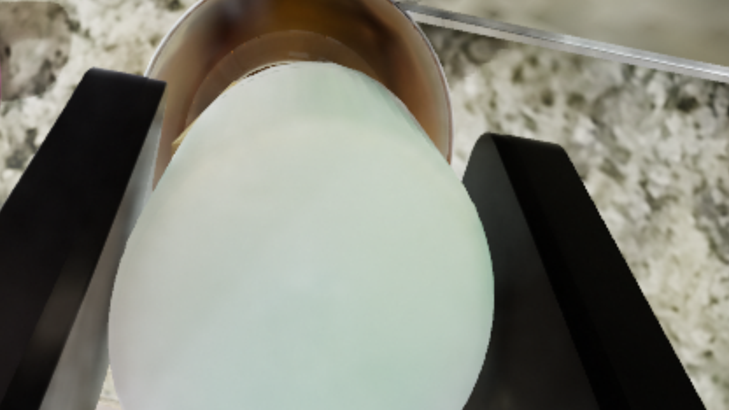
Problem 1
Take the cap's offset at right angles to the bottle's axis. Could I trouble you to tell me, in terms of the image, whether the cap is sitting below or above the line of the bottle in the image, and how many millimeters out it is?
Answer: Below, 0.9 mm
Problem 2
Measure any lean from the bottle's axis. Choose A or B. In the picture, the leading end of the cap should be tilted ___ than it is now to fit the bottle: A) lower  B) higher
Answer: A
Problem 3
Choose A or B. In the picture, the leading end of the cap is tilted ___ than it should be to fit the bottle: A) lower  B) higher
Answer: B
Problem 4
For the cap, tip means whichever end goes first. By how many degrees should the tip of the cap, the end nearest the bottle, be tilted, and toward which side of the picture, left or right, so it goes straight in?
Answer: 5° to the right
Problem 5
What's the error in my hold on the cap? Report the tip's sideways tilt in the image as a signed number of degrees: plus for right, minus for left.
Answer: -5°
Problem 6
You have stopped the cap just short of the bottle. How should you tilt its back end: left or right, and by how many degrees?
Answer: Left, 5°
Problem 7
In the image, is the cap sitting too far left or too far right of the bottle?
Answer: Right
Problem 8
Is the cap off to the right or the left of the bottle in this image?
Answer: The right
